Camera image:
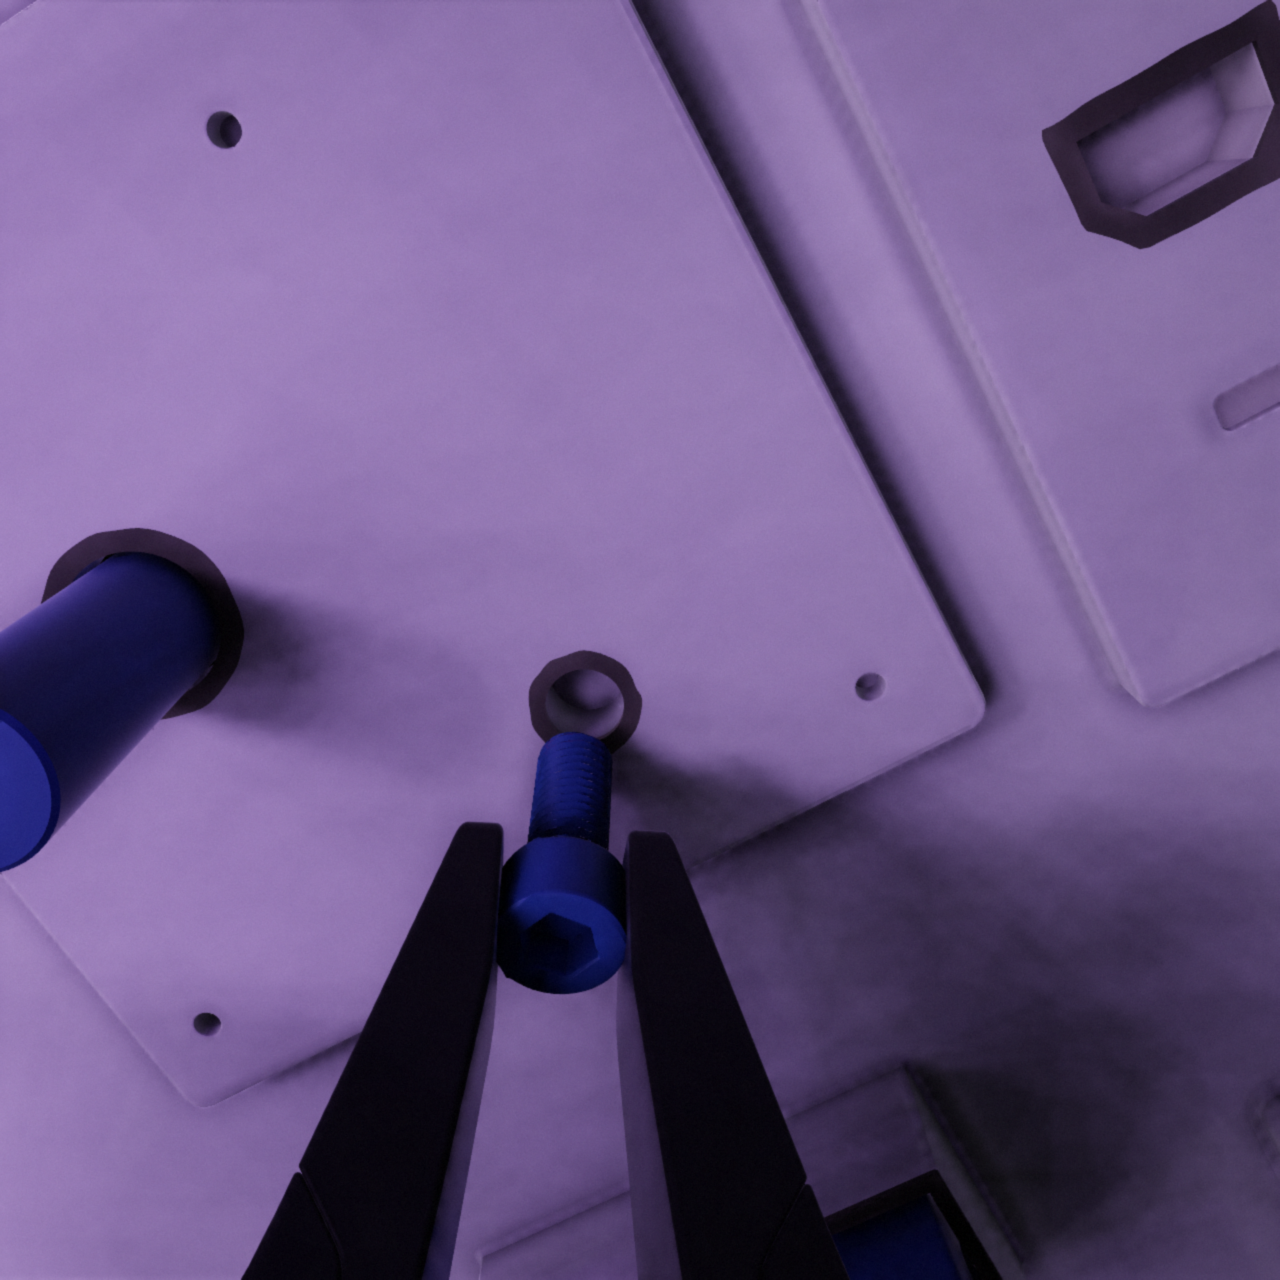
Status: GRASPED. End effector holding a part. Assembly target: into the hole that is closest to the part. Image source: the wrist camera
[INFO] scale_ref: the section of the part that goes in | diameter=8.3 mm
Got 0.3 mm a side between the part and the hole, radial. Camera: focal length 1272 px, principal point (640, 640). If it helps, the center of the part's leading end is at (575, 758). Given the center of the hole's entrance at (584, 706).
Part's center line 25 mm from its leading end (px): (561, 915)
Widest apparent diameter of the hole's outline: 79 px
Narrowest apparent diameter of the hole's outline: 73 px
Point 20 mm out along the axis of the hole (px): (577, 783)
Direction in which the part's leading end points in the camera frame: [0.01, -0.50, 0.87]
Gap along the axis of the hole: 0.4 cm
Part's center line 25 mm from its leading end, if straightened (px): (563, 872)
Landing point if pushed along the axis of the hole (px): (577, 742)
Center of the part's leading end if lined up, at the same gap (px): (583, 721)
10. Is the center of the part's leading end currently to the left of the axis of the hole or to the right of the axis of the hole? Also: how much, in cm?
0.0 cm
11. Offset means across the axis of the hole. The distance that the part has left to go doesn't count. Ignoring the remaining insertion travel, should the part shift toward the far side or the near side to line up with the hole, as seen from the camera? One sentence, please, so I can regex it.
It should shift toward the near side.
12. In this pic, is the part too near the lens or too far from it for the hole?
Too far
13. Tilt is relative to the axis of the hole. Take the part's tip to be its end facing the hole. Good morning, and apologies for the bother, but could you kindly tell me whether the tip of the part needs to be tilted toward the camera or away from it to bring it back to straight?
Away
